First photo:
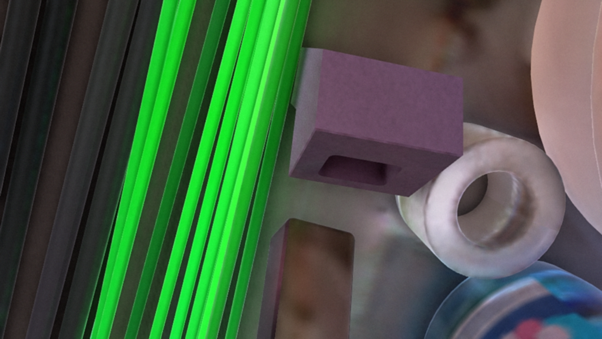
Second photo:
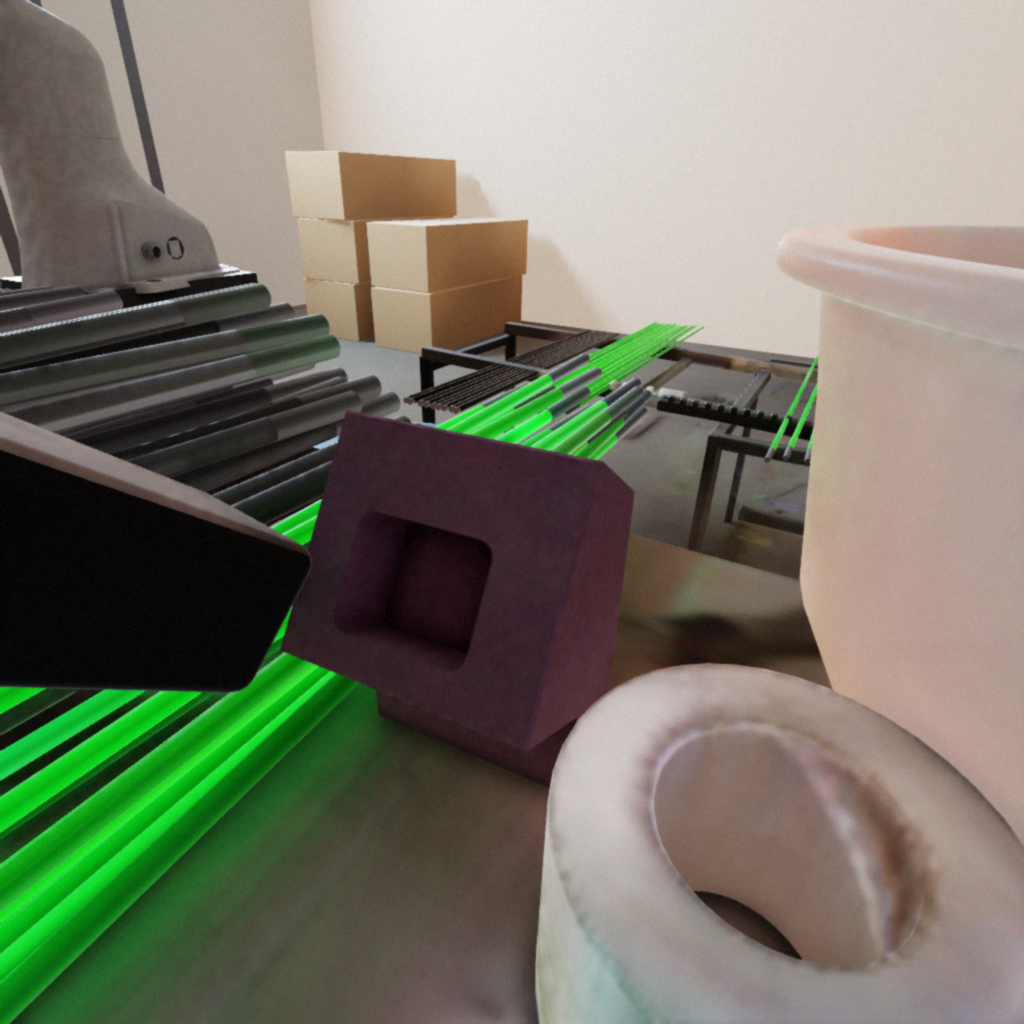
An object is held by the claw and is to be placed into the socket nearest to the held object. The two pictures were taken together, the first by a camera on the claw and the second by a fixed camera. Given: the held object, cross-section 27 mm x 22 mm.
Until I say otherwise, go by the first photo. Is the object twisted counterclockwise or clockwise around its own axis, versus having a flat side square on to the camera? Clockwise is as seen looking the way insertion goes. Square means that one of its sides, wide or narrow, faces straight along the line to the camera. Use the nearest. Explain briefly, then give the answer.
Across its leading end, its midline runs from (279, 224) to (344, 241)
Square to the camera, that would run from (277, 229) to (347, 236)
So it's rolled about 20° clockwise
Answer: Clockwise
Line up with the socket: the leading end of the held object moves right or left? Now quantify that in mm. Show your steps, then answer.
Leading end at (312, 233), socket at (358, 171)
Gap along the axis ≈ 25.8 mm
Pushed straight in, it lands at (318, 168)
Its miss has a component of 40.0 px left
Scale that way ≈ 2.59 px/mm
Offset = 40.0 / 2.59 = 15.4 mm
Answer: Right, 15.4 mm
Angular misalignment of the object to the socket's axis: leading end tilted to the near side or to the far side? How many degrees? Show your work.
If it were straight, the object would be seen about 75° from end-on
It's seen about 66° from end-on
Its back end leans 75 - 66 = 9° to the near side, so its leading end points to the far side
Answer: Far side, 9°
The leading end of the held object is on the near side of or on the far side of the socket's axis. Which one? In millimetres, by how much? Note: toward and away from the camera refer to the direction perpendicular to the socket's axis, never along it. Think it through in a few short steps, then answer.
The first photo: leading end at (312, 233), socket at (358, 171)
The second photo: leading end at (229, 588), socket at (409, 587)
Let g be the gap along the axis, d the offset away from the first photo's camera, and s the offset to the right in the first photo
s ≈ -15.4 mm
In the first photo it looks 24.1 mm out along the axis: 0.93 g + 0.37 d + 0.01 s = 24.1
In the second photo it looks 0.9 mm across the axis (down is positive): 1.0 d + 0.01 s = 0.9
Solving: g = 25.7 mm, d = 1.1 mm
Answer: Far side, 1.1 mm
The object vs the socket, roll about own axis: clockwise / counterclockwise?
Clockwise
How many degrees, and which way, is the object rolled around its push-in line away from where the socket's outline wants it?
8° clockwise.
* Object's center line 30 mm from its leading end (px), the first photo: (304, 312)
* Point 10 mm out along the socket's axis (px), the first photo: (357, 195)
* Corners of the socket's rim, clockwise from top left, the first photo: (330, 153), (404, 167), (383, 186), (316, 175)
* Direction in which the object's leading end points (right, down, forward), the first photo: [0.10, -0.86, 0.50]
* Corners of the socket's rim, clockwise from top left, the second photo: (362, 507), (496, 544), (460, 677), (329, 627)
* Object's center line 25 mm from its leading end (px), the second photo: (61, 550)
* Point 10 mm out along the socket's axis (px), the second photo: (377, 586)
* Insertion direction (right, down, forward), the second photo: [0.36, 0.13, 0.93]
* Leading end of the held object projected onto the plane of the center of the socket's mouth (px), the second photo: (336, 590)
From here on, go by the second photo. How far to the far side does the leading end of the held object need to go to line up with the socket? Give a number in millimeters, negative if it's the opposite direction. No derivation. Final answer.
-15.5
